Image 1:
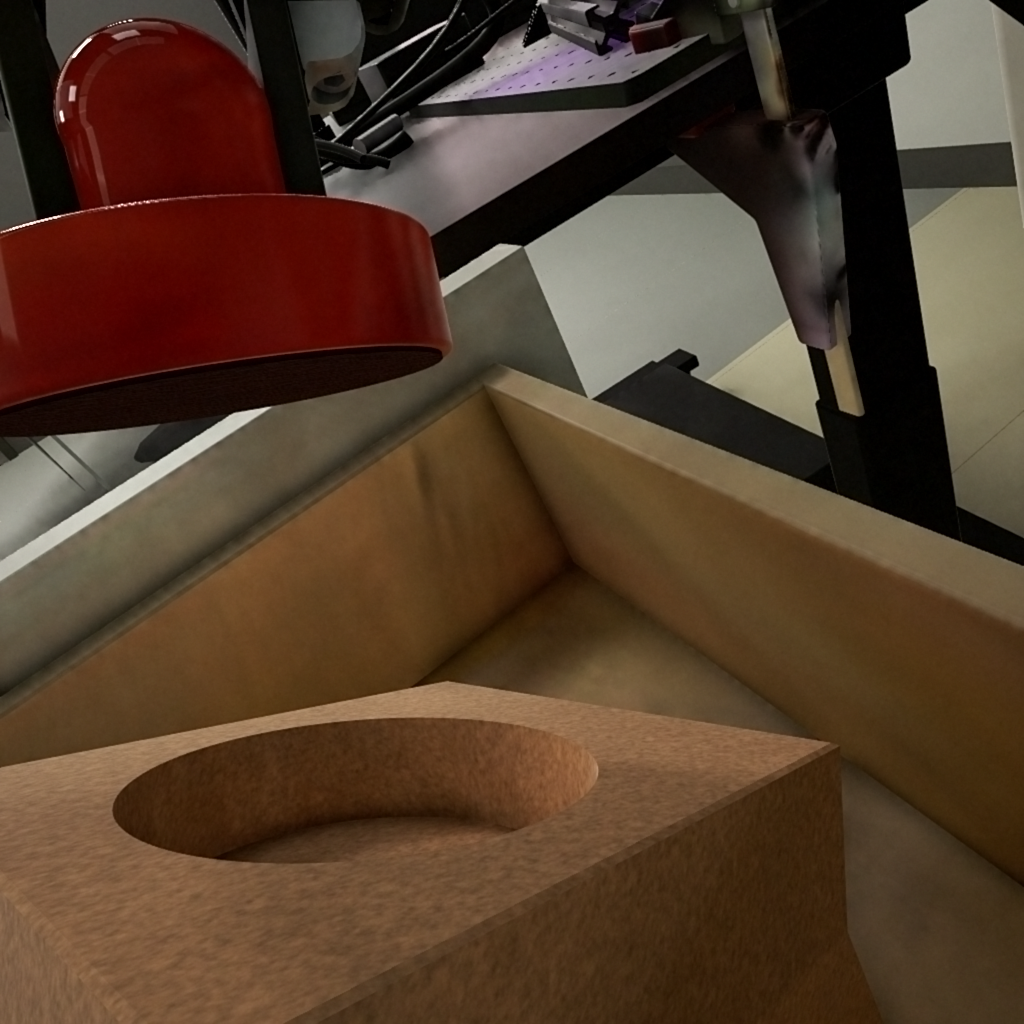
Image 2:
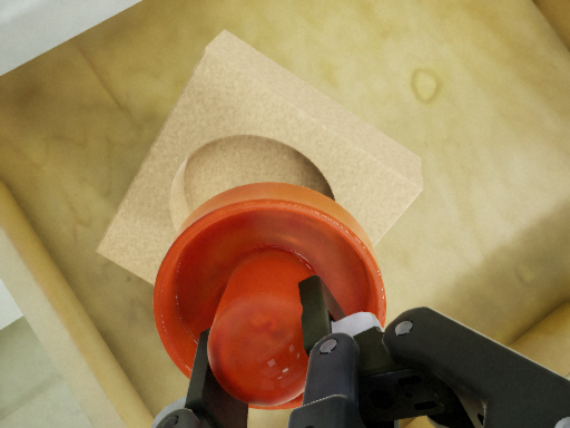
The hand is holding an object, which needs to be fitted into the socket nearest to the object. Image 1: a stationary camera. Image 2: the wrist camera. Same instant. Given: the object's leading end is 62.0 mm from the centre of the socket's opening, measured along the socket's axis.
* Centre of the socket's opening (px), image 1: x=368, y=769
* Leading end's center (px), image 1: x=231, y=396
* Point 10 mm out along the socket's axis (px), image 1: x=367, y=708
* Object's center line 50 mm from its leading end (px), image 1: x=159, y=81
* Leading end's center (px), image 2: x=271, y=284
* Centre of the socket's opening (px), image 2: x=252, y=214
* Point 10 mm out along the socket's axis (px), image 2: x=247, y=225
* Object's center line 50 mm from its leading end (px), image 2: x=263, y=363
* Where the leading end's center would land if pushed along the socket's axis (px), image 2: x=296, y=202
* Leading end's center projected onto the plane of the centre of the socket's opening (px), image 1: x=234, y=778

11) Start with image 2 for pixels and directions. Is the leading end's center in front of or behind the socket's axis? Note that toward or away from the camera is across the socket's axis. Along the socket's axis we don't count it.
In front

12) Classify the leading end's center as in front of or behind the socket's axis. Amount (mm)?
In front, 14 mm

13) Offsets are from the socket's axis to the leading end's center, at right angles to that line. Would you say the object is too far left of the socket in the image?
No

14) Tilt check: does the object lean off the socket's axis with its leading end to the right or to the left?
Left

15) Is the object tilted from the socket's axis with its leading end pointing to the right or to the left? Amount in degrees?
Left, 4°

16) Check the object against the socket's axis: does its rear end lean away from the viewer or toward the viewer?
Toward
